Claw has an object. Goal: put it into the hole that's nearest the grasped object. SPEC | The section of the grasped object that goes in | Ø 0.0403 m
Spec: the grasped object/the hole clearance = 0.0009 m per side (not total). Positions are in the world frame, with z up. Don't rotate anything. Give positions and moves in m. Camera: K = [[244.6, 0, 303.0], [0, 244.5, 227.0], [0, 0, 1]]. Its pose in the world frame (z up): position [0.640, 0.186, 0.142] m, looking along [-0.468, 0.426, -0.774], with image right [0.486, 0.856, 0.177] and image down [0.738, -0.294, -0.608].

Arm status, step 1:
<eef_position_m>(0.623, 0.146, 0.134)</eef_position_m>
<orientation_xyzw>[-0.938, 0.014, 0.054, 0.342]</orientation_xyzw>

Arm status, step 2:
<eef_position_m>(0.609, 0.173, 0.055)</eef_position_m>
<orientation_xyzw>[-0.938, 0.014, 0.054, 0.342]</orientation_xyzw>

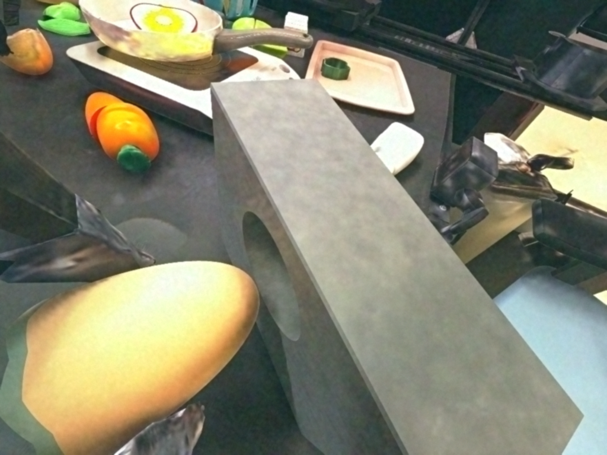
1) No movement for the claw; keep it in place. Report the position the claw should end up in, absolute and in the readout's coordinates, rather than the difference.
(0.609, 0.173, 0.055)
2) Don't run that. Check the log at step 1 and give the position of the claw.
(0.623, 0.146, 0.134)
